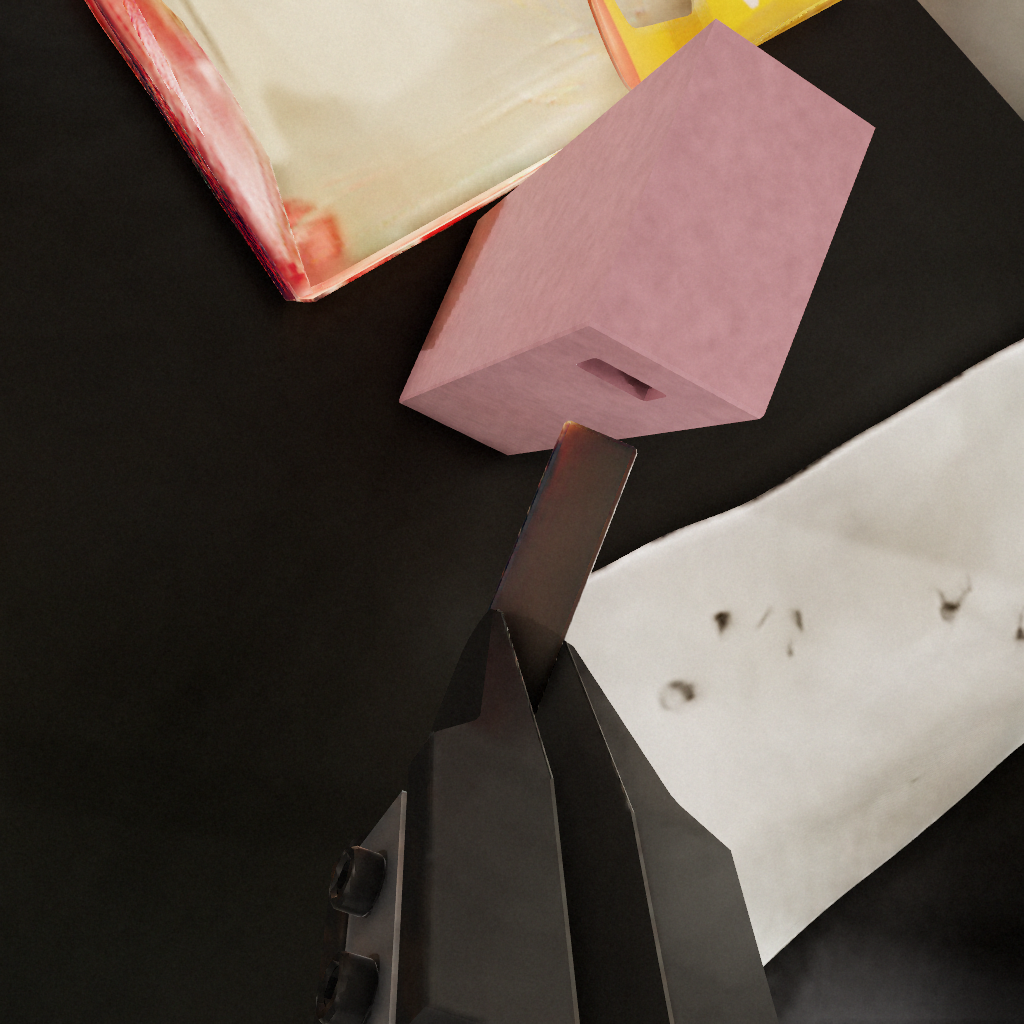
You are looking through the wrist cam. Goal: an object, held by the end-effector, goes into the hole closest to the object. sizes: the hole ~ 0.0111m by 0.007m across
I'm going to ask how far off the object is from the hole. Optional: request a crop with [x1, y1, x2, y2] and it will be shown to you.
[290, 290, 710, 710]
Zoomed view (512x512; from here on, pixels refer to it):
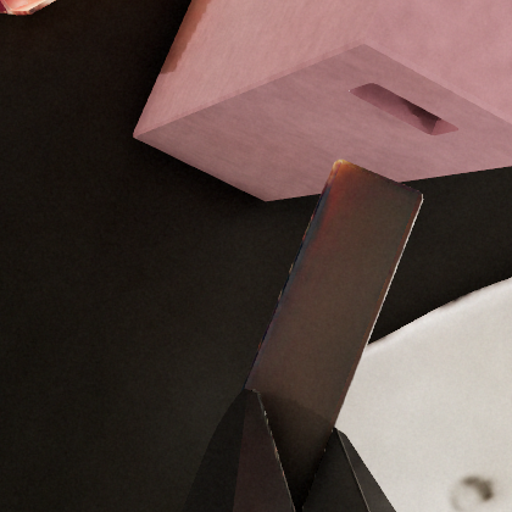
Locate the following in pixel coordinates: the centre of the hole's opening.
x=403, y=110
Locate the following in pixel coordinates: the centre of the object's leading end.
x=377, y=181
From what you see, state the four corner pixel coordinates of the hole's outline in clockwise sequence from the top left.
x=346, y=90, x=373, y=81, x=462, y=129, x=431, y=136
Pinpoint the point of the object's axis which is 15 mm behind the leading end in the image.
x=327, y=307
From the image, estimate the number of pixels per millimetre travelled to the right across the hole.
9.5
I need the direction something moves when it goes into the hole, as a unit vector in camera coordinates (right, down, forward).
[0.38, -0.91, 0.13]
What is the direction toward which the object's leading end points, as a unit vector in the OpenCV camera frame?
[0.37, -0.90, 0.25]
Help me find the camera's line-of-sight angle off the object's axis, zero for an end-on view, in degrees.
70
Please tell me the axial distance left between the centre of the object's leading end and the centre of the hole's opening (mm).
7
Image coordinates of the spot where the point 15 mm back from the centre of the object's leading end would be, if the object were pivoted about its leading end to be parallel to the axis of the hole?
x=324, y=310
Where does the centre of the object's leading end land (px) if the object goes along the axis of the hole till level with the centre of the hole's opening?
x=403, y=118
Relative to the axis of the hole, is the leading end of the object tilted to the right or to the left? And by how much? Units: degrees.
0°
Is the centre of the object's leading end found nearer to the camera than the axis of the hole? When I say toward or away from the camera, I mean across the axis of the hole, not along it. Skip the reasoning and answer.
No
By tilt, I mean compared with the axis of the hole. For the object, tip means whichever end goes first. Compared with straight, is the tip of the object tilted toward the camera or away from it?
The tip is tilted 7° away from the camera.
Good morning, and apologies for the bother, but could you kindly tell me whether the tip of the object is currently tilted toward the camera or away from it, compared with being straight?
Away
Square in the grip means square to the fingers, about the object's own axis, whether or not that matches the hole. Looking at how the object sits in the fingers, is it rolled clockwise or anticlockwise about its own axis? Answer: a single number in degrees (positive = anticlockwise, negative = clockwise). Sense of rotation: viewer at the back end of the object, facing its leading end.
19
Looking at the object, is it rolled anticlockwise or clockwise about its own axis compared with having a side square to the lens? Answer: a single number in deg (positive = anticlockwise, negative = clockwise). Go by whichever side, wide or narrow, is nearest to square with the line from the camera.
-3
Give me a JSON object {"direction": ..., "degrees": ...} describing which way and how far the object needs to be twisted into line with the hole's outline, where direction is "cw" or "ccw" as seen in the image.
{"direction": "cw", "degrees": 19}
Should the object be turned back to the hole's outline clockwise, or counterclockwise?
clockwise
